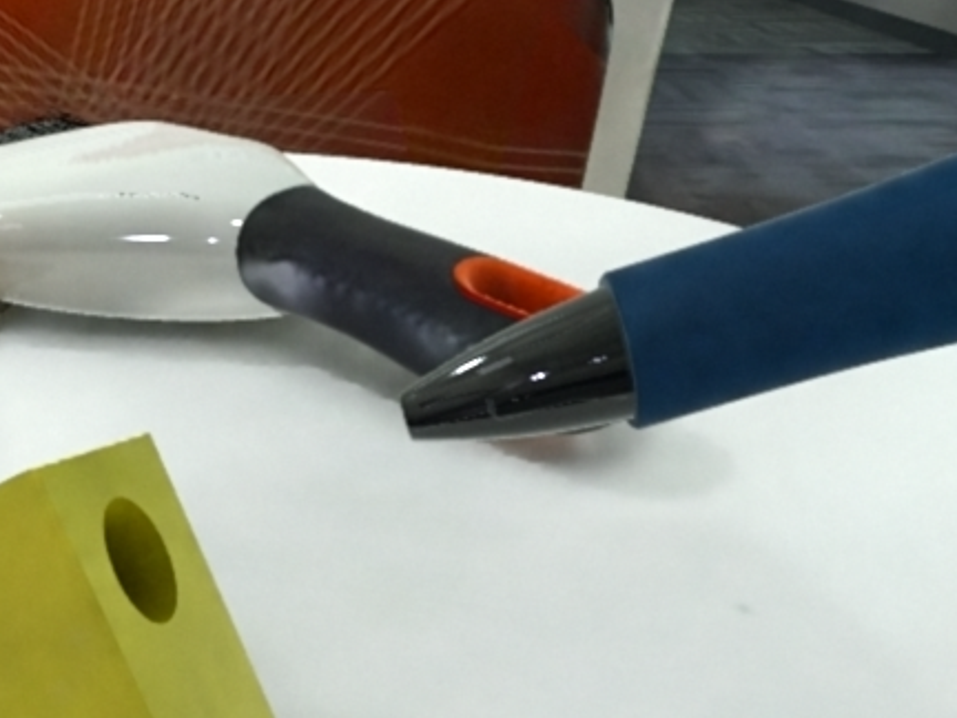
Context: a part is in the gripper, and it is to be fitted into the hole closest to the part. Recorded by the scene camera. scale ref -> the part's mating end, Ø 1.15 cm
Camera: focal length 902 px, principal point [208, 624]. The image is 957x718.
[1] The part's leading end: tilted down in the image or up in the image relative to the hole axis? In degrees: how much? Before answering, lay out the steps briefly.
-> Leading end at [405, 417]
30 mm back along its center line: [848, 284]
If it were straight, that would be at [846, 232]
The difference has a component of 49.6 px down in the image
At about 15.32 px/mm, that's 49.6 / 15.32 = 3.2 mm
Its tail end leans asin(3.2 / 30) = 6° that way, so its leading end points up in the image
Final answer: 6° up

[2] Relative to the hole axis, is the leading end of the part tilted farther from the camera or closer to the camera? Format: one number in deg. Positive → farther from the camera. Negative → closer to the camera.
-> -4

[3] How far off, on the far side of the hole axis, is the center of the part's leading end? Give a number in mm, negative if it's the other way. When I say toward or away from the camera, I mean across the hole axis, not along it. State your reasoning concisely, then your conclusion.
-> Leading end at [405, 417], hole at [142, 560]
Gap along the axis ≈ 26.1 mm
Pushed straight in, it lands at [126, 534]
Its miss has a component of 5.0 px closer to the camera
Scale that way ≈ 4.84 px/mm
Offset = 5.0 / 4.84 = 1.0 mm
Final answer: -1.0

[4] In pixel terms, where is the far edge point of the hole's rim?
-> [167, 548]

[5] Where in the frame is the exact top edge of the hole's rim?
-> [116, 497]

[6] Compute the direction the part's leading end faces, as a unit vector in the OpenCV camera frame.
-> [-0.92, 0.22, 0.32]
